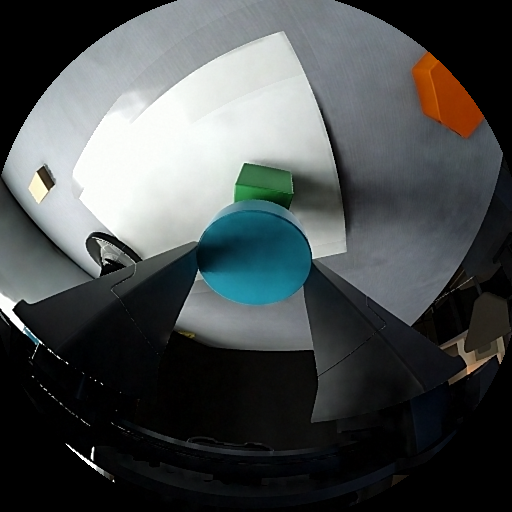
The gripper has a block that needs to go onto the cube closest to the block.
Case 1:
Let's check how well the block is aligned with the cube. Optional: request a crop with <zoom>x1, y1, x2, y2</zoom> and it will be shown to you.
<zoom>170, 140, 340, 310</zoom>
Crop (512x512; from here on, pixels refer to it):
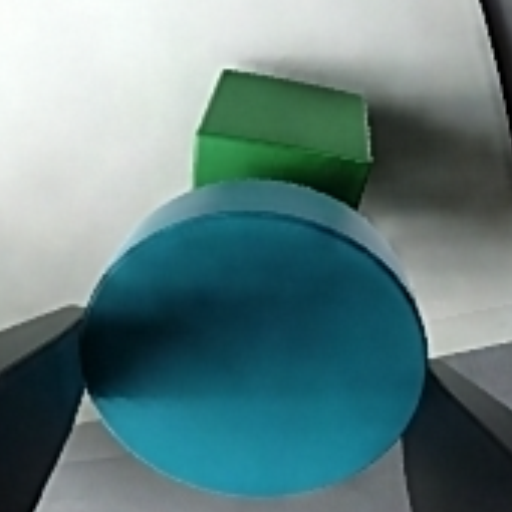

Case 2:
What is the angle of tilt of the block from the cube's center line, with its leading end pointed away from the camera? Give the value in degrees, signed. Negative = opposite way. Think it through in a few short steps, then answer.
If it were straight, the block would be seen about 50° from end-on
It's seen about 33° from end-on
Its rear end leans 50 - 33 = 17° towards the camera, so its leading end points away from the camera
So: 17

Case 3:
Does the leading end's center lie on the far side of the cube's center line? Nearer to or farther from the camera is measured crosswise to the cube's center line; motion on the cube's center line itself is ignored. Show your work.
Leading end at (256, 329), cube at (271, 217)
Gap along the axis ≈ 12.1 mm
Pushed straight on, it lands at (263, 278)
Its miss has a component of 61.6 px away from the camera
Scale that way ≈ 4.4 px/mm
Offset = 61.6 / 4.4 = 14.0 mm
So: Yes
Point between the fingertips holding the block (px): (261, 350)
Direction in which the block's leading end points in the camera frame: [0.05, -0.57, 0.82]
